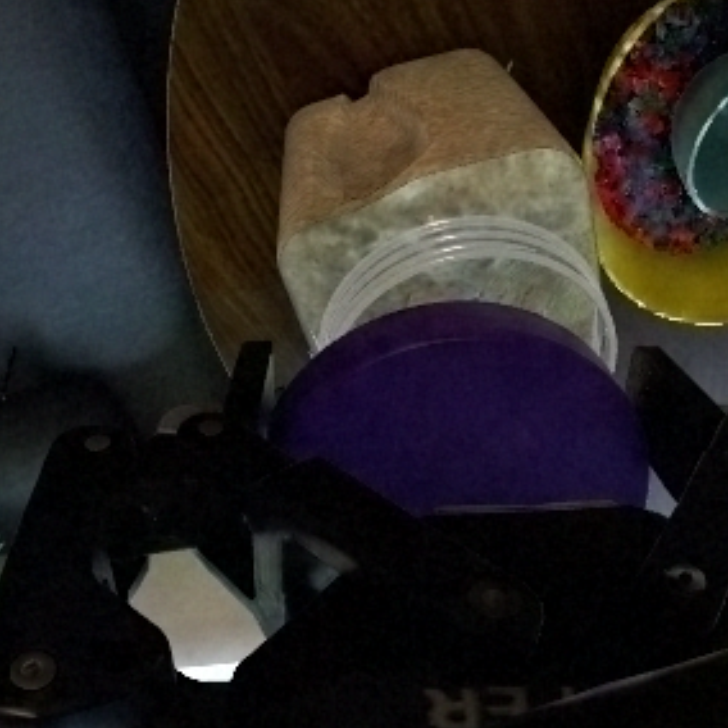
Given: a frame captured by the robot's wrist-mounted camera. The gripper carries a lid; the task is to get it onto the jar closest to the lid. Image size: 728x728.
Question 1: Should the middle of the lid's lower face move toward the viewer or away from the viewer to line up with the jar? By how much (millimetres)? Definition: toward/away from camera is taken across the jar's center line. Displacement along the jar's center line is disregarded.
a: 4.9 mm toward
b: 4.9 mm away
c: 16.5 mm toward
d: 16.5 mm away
b
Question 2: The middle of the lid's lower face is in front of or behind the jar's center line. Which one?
In front
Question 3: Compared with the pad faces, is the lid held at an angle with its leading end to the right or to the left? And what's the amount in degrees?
0 degrees
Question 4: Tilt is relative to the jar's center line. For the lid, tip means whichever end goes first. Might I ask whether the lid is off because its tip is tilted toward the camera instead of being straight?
No
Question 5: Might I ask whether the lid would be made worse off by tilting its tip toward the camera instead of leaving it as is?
No
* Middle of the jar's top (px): [476, 382]
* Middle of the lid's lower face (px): [450, 482]
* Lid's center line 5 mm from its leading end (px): [453, 495]
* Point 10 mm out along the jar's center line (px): [483, 406]
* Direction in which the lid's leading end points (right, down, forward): [-0.03, -0.36, 0.93]
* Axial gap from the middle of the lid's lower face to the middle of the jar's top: 37.5 mm
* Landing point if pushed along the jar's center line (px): [429, 381]
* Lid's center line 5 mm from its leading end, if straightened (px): [453, 498]
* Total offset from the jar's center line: 13.9 mm
